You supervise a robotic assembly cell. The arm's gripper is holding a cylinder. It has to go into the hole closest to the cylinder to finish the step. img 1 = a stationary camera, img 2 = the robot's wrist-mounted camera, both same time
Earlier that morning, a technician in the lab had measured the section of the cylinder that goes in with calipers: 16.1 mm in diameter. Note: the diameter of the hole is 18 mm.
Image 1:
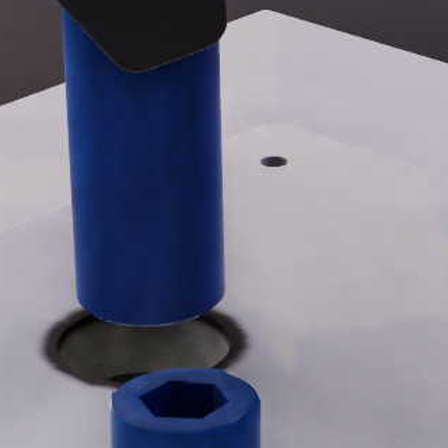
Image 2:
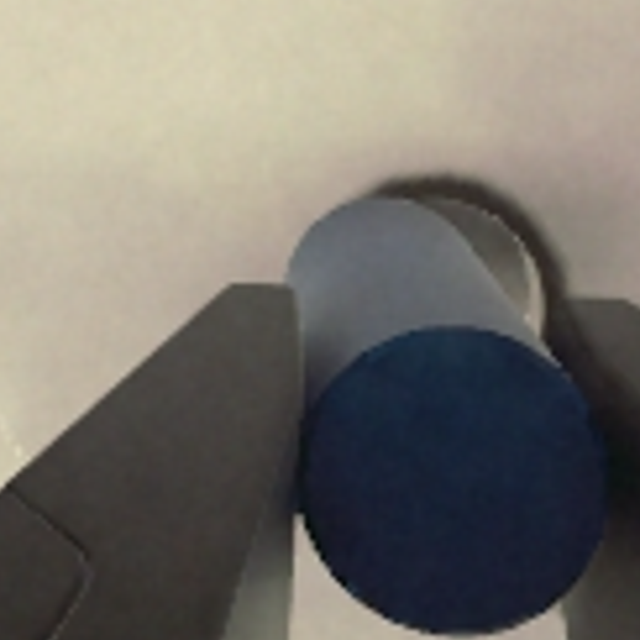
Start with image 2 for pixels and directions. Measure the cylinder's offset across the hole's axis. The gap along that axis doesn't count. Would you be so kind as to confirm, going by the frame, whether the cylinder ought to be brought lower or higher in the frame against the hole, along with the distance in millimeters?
Lower, 2 mm
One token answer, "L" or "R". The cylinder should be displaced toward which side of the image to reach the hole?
R
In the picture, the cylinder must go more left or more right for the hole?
More right
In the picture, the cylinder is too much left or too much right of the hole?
Too much left
